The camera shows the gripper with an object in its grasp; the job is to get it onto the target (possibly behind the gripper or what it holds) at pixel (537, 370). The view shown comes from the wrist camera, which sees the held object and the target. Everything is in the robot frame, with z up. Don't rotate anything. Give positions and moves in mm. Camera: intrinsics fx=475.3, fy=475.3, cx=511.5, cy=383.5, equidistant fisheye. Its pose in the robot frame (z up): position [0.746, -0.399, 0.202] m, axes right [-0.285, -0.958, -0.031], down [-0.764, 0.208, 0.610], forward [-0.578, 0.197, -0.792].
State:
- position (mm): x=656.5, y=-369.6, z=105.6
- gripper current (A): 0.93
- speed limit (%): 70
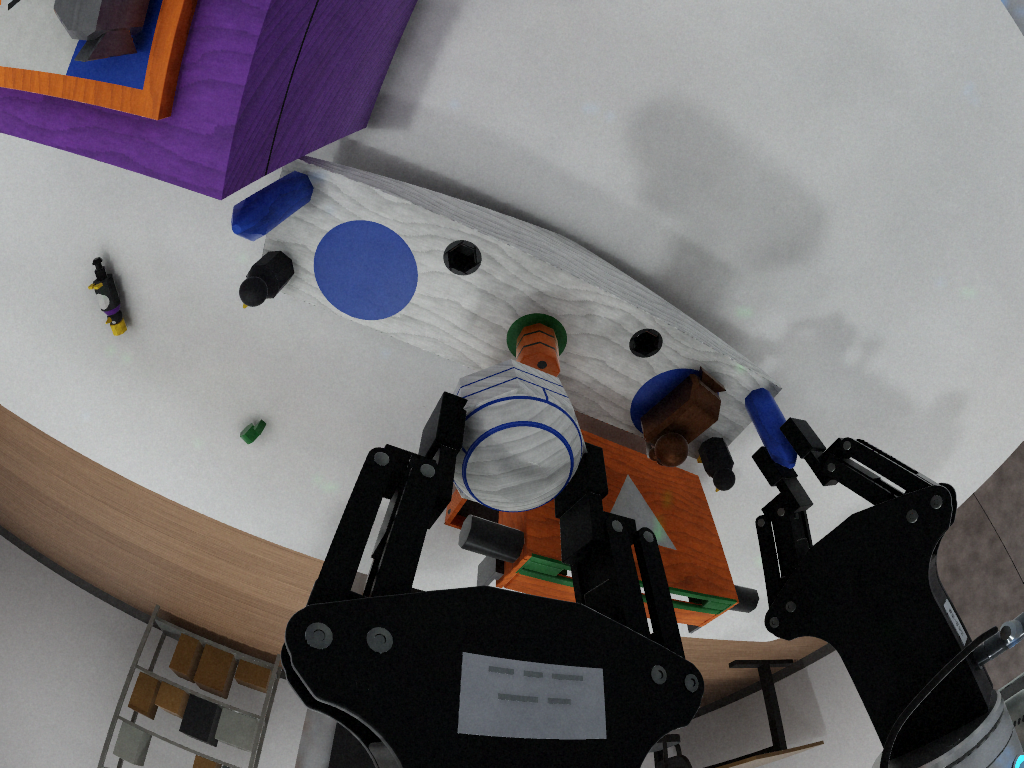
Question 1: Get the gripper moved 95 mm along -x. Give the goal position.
x=561.5, y=-369.6, z=105.6

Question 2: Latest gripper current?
0.93 A

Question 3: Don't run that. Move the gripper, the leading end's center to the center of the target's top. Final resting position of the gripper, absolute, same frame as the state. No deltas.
x=651.1, y=-378.2, z=75.7
